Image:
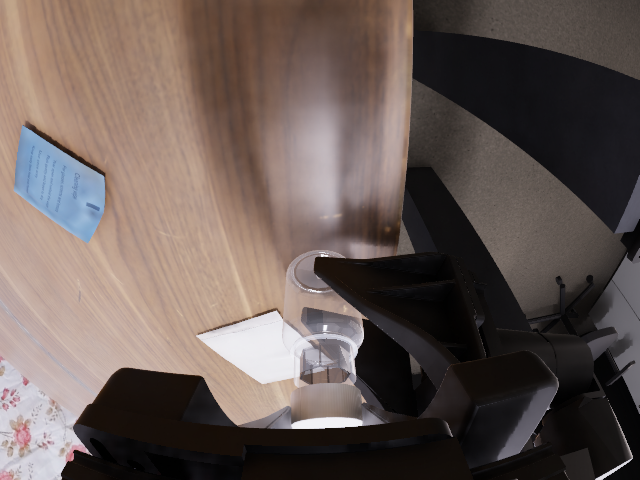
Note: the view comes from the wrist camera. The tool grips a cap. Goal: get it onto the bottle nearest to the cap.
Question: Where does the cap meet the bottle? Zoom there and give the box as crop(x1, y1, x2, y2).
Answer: crop(260, 370, 370, 480)
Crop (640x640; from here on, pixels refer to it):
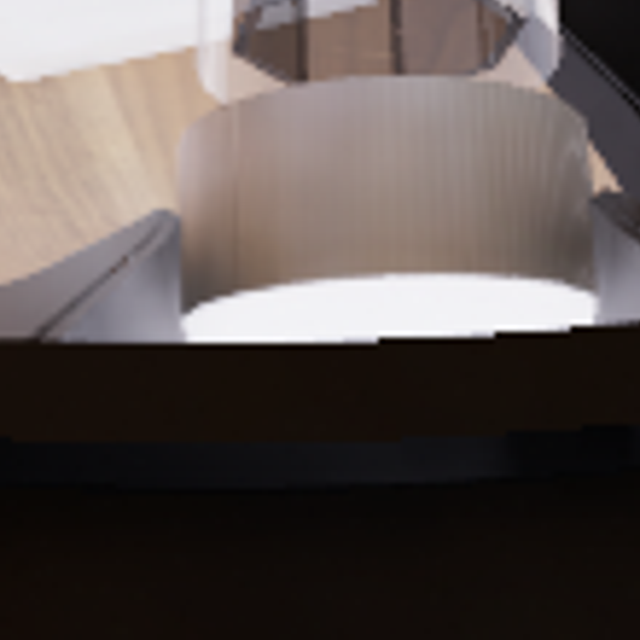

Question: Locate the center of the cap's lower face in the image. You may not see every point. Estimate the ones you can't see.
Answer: [382, 147]

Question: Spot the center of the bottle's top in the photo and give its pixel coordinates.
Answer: [376, 39]

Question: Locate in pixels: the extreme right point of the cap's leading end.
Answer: [586, 135]

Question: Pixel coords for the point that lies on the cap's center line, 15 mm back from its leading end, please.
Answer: [389, 301]

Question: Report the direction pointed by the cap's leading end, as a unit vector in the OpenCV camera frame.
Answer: [-0.03, -0.66, 0.75]

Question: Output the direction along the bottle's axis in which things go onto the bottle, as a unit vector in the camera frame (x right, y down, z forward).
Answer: [-0.02, -0.62, 0.78]

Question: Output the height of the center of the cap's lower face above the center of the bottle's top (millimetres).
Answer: 6.4 mm

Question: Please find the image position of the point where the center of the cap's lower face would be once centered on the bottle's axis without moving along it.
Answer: [378, 104]

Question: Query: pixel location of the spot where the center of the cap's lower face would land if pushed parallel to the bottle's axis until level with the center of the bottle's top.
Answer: [380, 85]

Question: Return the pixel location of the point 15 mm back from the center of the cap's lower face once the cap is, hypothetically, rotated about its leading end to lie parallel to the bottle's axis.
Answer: [388, 299]

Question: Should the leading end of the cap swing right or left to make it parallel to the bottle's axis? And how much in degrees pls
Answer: 0 degrees

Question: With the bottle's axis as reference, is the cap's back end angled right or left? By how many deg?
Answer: 0 degrees

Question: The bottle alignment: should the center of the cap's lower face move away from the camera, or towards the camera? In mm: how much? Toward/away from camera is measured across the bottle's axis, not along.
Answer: Towards, 10.1 mm

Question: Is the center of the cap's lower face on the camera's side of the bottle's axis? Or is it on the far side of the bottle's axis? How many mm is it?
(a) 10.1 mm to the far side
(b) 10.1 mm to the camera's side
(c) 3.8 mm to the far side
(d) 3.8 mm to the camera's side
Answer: a

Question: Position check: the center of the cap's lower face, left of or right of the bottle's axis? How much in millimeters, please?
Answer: Right, 0.2 mm

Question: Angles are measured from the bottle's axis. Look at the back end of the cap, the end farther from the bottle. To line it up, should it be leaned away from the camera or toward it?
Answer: Toward it
